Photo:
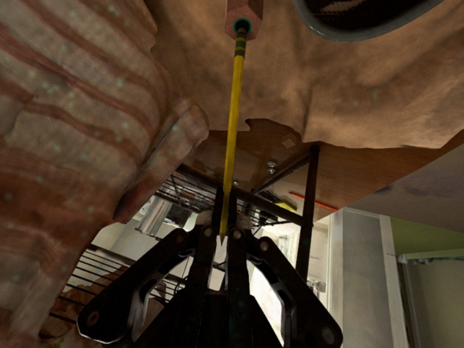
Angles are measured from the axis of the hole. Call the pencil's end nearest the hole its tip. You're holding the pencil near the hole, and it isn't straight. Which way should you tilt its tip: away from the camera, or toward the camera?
away
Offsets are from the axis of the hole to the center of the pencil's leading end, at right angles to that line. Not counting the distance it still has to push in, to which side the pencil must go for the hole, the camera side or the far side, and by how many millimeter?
To the camera side, 1.6 mm.
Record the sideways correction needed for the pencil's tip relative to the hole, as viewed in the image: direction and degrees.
Left, 3°
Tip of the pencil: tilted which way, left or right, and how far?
3° to the right
